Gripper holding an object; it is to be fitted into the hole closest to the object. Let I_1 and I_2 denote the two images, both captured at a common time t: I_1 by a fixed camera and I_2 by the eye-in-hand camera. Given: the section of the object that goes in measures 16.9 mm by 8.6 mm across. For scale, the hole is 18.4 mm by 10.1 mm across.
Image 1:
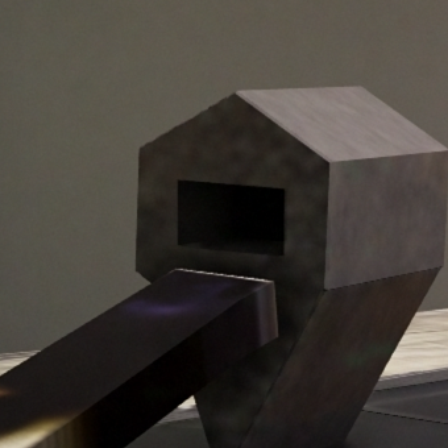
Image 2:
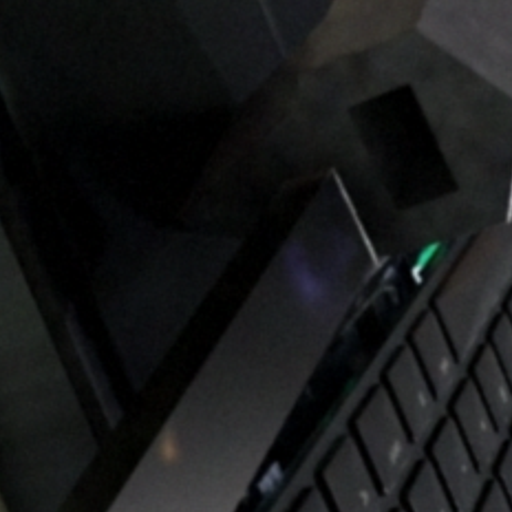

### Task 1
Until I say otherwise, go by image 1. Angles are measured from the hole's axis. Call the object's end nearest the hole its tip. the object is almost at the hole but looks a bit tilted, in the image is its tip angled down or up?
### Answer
its tip is angled up.
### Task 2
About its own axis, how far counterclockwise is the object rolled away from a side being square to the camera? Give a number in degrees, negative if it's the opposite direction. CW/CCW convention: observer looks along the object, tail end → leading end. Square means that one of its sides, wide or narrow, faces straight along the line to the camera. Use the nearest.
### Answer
-35
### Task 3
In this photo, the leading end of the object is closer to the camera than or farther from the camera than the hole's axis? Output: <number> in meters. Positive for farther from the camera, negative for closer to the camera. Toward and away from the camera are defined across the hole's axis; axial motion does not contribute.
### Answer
-0.0013
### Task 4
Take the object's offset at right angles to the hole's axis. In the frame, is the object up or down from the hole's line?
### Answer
It's down from the line in the frame.
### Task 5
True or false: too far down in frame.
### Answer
True
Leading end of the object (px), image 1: (228, 301)
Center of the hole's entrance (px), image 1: (230, 217)
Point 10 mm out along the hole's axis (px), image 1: (198, 221)
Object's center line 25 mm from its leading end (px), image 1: (149, 352)
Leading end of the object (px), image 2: (333, 221)
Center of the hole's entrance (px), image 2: (402, 149)
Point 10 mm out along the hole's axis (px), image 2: (391, 181)
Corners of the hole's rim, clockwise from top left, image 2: (344, 106), (408, 82), (460, 191), (397, 212)
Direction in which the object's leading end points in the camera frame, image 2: [0.42, -0.58, 0.70]
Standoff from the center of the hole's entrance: 0.0075 m
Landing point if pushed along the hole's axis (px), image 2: (343, 196)
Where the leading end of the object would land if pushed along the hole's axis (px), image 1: (251, 296)
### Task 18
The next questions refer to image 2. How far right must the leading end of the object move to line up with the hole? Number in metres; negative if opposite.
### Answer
0.0057
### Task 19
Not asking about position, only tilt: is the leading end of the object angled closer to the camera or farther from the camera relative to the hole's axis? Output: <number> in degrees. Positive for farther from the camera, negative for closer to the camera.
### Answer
-9
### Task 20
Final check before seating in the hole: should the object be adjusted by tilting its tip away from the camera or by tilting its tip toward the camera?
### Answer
It should be adjusted by tilting its tip 9° away from the camera.
